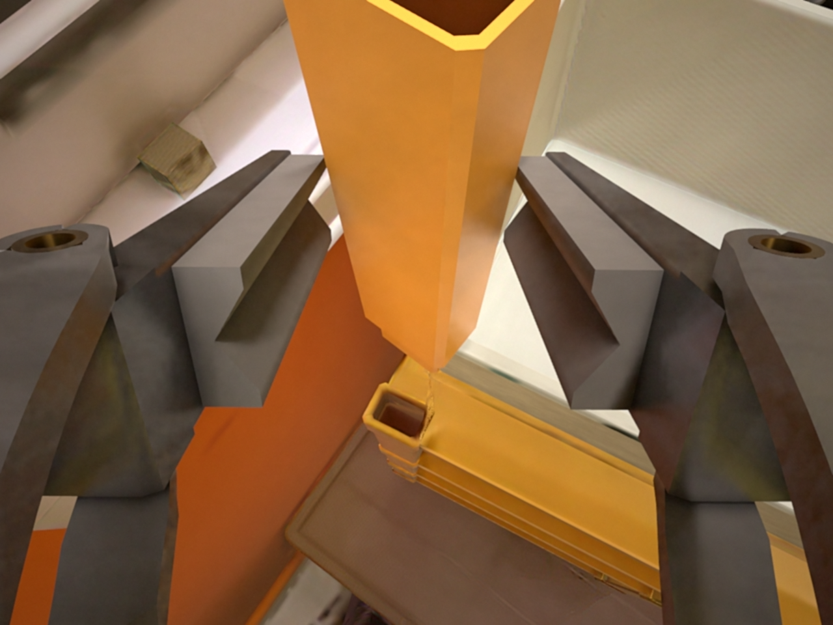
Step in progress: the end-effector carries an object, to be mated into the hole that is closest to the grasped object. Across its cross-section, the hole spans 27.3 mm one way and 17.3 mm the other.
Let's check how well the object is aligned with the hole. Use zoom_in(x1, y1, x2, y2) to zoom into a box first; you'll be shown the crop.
zoom_in(310, 180, 610, 480)
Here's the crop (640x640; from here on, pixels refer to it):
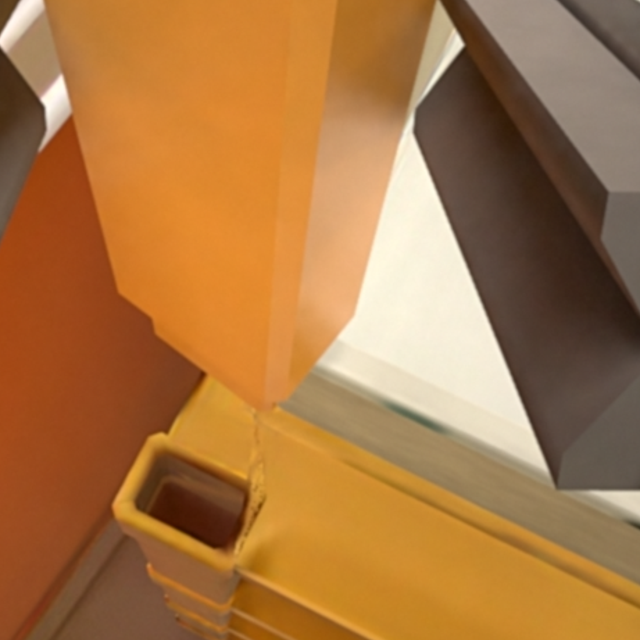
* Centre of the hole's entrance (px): (189, 501)
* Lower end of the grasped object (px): (234, 337)
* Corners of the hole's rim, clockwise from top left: (159, 450), (249, 495), (220, 553), (129, 507)
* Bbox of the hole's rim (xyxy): [129, 450, 249, 553]
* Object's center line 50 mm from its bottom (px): (233, 207)
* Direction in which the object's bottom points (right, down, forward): [0.01, 0.39, 0.92]
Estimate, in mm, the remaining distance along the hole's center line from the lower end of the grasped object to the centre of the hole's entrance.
Can't tell exactly from nearly end-on: about 113 to 145 mm. A look from the side would settle it.
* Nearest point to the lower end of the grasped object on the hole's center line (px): (175, 391)
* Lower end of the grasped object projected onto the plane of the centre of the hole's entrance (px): (227, 465)
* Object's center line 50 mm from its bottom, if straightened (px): (241, 225)
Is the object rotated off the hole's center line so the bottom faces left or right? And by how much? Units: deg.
Right, 1°
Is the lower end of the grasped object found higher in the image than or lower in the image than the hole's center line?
Higher
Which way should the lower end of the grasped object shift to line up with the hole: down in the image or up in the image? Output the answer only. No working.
Down
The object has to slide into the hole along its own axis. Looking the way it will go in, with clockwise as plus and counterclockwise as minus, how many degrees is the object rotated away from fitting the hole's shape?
+12°
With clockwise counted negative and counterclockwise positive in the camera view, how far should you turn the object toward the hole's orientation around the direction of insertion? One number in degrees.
+12°
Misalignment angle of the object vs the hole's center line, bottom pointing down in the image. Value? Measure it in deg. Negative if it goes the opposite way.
+3
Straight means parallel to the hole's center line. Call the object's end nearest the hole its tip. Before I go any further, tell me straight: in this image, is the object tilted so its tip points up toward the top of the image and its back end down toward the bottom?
No
